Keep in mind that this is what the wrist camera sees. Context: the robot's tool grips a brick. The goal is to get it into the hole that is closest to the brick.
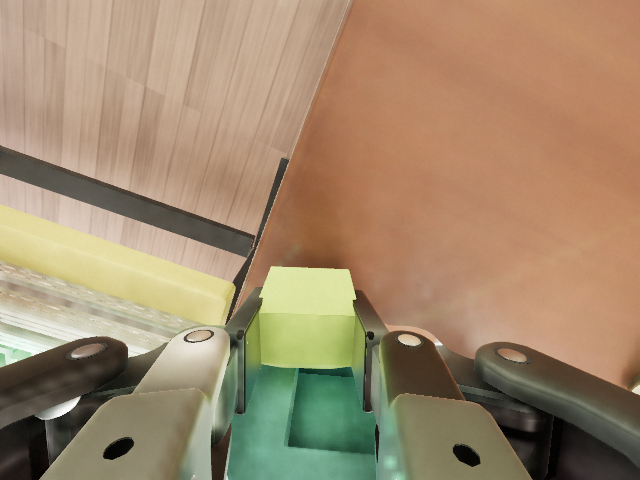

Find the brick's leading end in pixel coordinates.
x=306, y=341
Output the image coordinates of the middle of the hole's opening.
x=344, y=392
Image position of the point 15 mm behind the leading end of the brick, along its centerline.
x=308, y=308
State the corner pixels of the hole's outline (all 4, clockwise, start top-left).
x=299, y=347, x=387, y=355, x=410, y=458, x=283, y=446
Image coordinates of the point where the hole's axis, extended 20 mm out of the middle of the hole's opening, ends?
x=350, y=349
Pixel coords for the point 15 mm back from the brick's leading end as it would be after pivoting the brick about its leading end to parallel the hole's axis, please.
x=308, y=310
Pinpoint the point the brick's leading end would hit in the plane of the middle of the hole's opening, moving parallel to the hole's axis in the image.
x=306, y=354
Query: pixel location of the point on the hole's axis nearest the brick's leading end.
x=346, y=379
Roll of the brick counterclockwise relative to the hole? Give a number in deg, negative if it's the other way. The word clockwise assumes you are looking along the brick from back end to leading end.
3.3
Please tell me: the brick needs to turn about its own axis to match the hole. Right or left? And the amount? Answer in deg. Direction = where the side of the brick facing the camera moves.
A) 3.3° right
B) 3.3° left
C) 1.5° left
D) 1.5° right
B
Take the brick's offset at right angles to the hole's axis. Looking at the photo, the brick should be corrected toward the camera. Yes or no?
Yes
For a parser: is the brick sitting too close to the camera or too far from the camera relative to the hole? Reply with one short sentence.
It is too far from the camera.
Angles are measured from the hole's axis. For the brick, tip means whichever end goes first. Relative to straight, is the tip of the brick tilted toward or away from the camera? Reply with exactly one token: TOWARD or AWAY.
TOWARD
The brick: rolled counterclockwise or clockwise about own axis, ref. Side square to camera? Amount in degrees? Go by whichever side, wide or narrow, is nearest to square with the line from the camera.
0.8° clockwise
